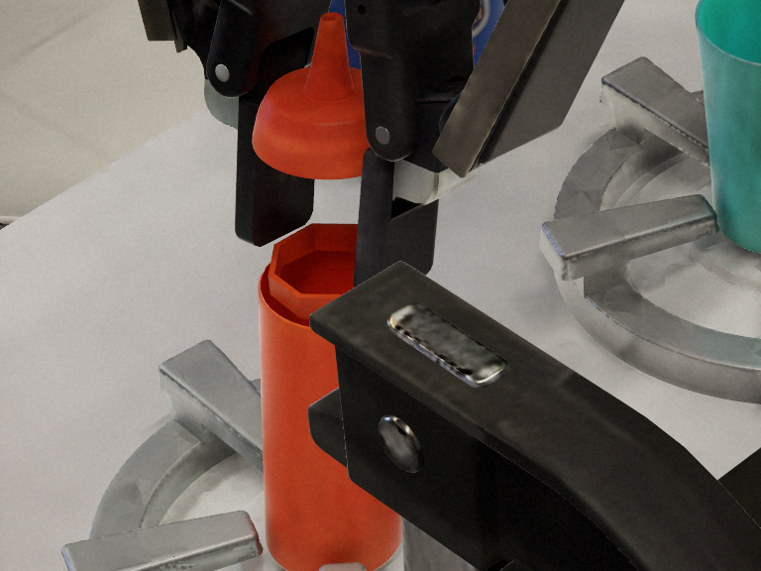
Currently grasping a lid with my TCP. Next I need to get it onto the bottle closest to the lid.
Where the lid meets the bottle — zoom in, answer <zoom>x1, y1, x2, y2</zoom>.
<zoom>170, 0, 560, 390</zoom>
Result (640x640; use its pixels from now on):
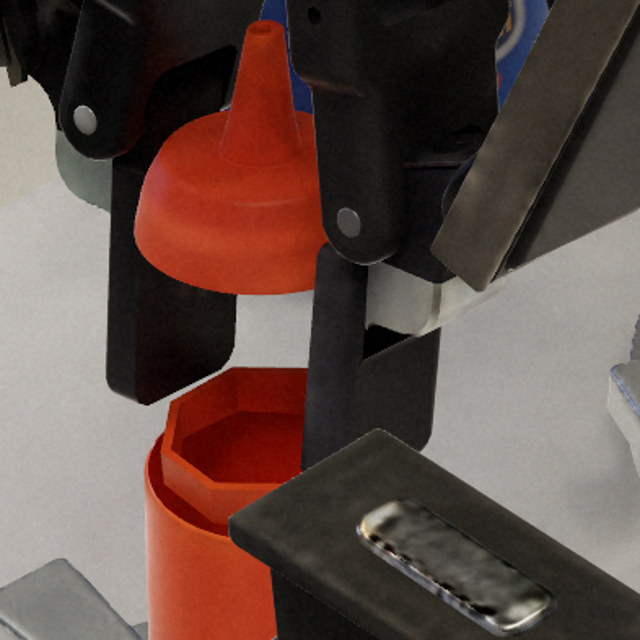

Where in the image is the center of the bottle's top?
(261, 427)

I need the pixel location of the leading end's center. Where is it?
(261, 233)

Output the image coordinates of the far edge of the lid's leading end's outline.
(253, 171)

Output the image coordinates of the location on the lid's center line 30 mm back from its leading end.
(254, 42)

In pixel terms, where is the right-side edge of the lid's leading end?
(387, 227)

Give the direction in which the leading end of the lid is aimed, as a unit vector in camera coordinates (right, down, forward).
[0.02, 0.84, 0.54]

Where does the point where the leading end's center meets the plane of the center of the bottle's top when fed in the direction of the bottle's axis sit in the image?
(277, 400)

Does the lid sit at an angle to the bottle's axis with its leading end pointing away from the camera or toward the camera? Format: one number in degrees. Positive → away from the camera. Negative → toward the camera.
-7

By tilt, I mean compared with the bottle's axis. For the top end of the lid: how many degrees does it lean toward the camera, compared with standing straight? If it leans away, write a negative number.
-7°

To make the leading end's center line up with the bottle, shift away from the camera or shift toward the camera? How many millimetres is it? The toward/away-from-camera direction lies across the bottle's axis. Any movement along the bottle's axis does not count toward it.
Toward, 5.8 mm

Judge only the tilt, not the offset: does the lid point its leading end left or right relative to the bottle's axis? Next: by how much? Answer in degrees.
Left, 3 degrees

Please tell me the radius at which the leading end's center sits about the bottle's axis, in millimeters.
6.3 mm
